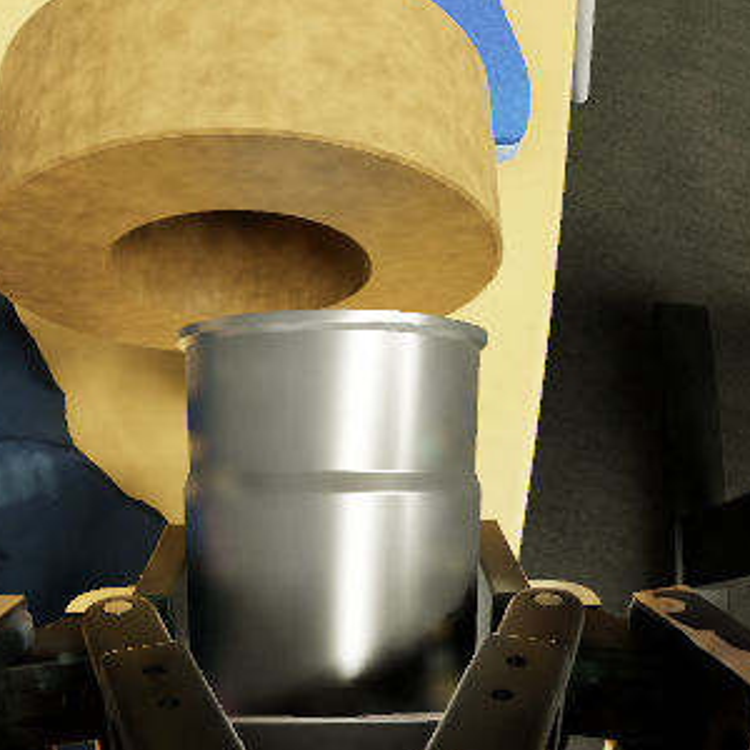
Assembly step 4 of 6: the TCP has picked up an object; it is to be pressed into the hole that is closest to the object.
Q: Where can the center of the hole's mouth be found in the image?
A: (237, 271)
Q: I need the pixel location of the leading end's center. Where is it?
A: (332, 335)
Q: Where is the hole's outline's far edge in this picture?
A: (242, 319)
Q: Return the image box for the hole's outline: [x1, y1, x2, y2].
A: [102, 210, 372, 319]
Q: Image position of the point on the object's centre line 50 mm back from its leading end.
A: (331, 603)
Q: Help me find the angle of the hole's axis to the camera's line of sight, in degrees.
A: 66°
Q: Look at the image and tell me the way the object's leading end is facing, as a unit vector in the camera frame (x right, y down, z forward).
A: [0.00, -1.00, -0.05]
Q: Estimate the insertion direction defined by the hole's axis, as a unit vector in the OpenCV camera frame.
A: [0.00, -0.99, 0.16]
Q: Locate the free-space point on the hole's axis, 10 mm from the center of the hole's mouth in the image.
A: (236, 314)
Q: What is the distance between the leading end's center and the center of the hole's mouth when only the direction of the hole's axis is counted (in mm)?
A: 23 mm
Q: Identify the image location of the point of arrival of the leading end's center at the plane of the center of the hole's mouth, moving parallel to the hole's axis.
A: (331, 224)
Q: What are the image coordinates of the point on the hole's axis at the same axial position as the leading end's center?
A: (235, 372)
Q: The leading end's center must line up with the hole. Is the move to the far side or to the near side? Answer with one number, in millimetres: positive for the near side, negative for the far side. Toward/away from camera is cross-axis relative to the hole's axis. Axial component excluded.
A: -23
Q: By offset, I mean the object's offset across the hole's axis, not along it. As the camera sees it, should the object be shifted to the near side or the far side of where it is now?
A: the far side
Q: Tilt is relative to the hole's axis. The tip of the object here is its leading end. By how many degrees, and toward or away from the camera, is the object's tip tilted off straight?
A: 12 degrees, toward the camera.
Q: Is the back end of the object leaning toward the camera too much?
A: No
